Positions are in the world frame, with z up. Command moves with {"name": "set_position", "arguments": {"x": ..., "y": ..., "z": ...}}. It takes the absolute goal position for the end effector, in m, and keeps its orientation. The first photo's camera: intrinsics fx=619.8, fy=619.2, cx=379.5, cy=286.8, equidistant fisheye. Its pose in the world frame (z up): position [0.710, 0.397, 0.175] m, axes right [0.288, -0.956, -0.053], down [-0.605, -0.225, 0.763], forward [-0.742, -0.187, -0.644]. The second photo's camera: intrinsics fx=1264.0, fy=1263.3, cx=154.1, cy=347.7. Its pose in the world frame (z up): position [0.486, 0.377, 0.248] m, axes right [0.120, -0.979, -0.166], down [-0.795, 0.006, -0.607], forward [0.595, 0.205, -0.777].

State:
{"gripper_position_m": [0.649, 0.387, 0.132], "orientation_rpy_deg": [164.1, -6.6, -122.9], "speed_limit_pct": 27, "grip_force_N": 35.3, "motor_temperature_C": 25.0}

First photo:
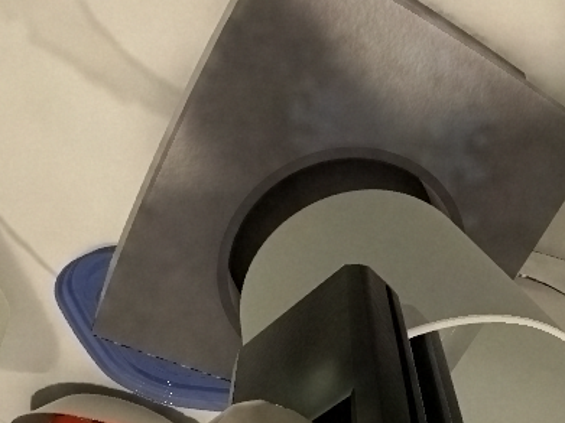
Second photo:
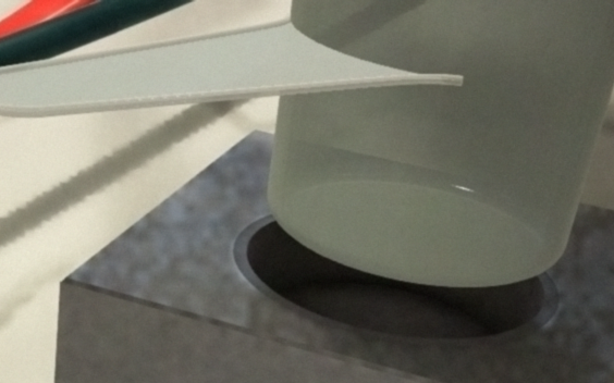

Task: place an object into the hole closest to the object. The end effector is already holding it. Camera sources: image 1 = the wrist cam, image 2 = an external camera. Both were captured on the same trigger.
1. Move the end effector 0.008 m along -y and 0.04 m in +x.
{"name": "set_position", "arguments": {"x": 0.689, "y": 0.379, "z": 0.132}}
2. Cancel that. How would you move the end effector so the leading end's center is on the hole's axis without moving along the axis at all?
{"name": "set_position", "arguments": {"x": 0.651, "y": 0.388, "z": 0.131}}
